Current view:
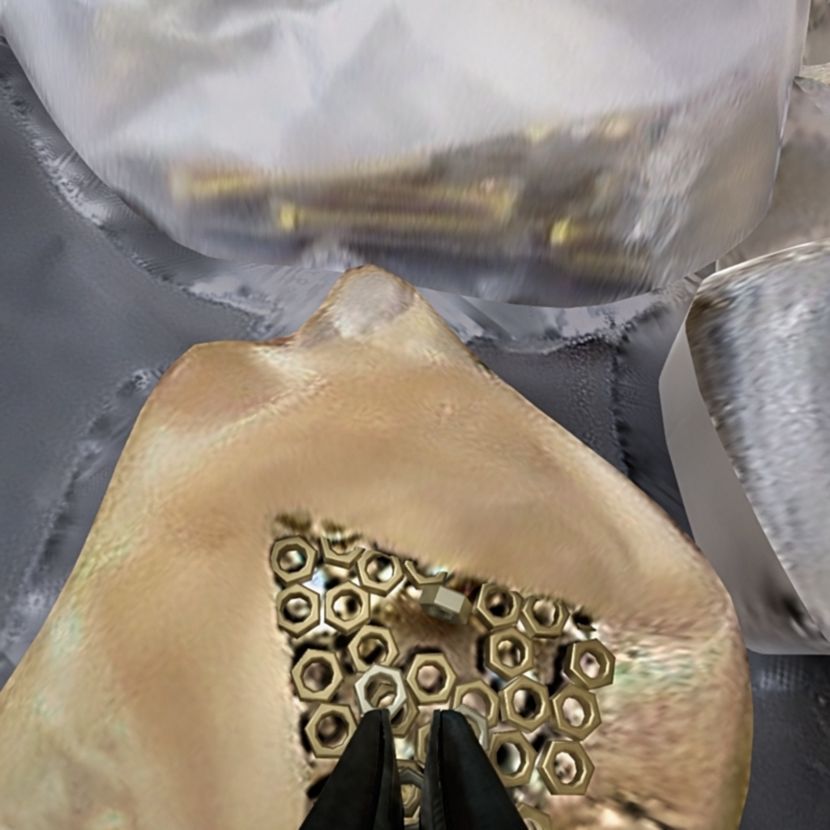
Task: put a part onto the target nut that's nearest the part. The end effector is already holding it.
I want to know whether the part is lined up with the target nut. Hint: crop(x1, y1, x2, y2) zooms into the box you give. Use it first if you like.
crop(340, 690, 480, 830)
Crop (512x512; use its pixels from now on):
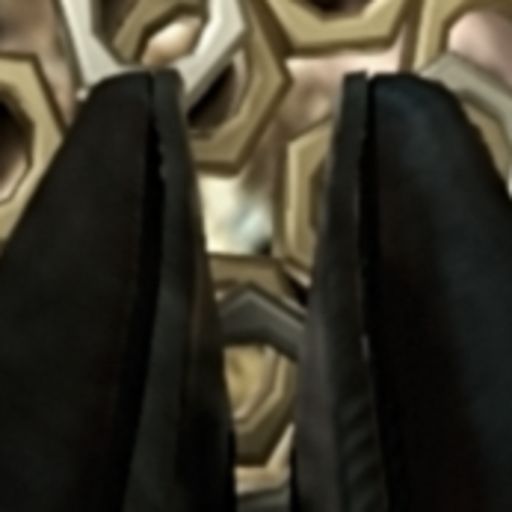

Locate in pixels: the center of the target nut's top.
(220, 357)

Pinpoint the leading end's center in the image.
(251, 409)

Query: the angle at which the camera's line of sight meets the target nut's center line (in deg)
7.2

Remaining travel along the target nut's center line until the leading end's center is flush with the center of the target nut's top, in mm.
Can't tell exactly from nearly end-on: roughly 5 to 18 mm. A look from the side would help.

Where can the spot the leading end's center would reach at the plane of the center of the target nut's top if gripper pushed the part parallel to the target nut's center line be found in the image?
(218, 404)

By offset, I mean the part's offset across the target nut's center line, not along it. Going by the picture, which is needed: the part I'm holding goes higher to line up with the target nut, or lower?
higher

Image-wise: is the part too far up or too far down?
Too far down

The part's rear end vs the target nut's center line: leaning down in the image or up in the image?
Down

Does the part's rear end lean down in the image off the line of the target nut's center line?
Yes

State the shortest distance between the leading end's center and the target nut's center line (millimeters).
1.8

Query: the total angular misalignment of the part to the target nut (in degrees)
8.9
